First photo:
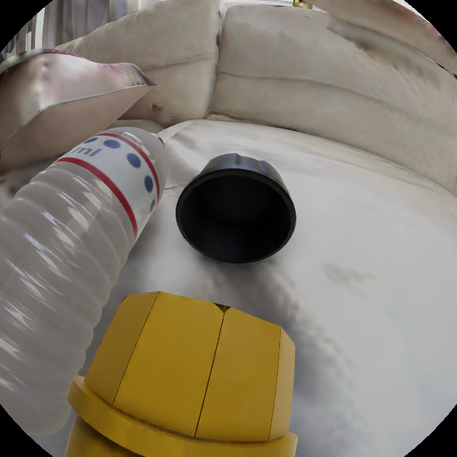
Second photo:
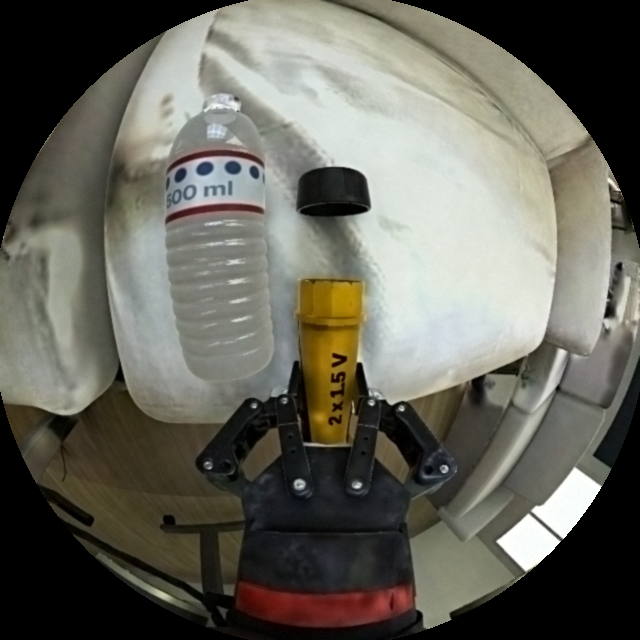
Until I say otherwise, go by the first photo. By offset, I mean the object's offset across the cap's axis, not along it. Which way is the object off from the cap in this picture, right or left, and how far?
Left, 4.8 mm
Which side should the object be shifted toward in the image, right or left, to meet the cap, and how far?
Right, 4.8 mm
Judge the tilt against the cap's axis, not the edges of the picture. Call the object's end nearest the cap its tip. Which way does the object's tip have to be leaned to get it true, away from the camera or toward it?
Toward
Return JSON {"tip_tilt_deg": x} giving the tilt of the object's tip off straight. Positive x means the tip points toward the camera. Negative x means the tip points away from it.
{"tip_tilt_deg": -2}
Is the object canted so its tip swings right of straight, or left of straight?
Right
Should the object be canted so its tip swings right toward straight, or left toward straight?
Left
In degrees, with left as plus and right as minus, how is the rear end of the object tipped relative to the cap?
+5°
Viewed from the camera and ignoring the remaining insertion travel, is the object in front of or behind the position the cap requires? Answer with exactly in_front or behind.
in_front
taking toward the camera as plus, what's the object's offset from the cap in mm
+2.4 mm
